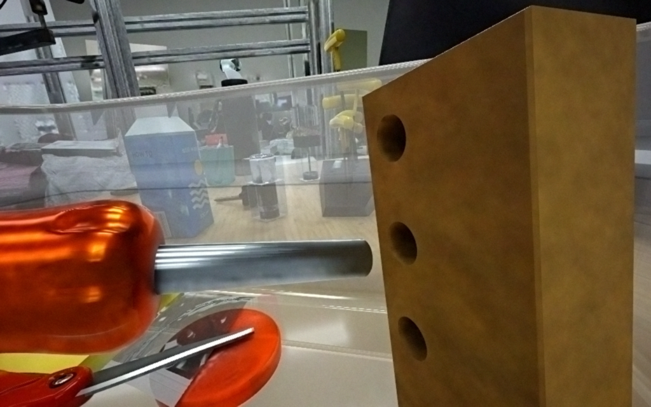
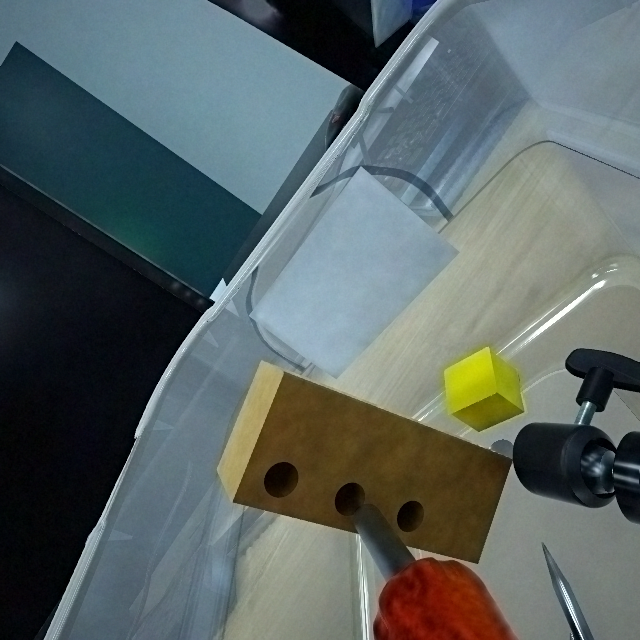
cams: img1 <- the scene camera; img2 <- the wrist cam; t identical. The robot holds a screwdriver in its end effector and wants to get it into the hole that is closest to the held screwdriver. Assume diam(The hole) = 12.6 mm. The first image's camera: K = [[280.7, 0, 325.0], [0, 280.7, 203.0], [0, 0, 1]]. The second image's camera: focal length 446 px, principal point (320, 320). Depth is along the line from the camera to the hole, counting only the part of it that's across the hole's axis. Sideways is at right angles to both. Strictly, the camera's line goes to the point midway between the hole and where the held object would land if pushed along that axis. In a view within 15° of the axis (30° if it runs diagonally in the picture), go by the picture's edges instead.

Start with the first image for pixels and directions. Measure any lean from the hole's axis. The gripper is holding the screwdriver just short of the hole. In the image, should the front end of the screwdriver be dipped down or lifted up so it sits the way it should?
up

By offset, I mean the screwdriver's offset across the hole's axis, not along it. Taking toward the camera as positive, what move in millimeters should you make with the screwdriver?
2 mm

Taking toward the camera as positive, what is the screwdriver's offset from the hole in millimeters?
-2 mm

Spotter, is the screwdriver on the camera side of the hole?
No

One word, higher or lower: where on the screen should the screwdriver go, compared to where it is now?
higher

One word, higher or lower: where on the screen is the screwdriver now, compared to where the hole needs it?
lower

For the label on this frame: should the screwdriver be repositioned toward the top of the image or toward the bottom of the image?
Top
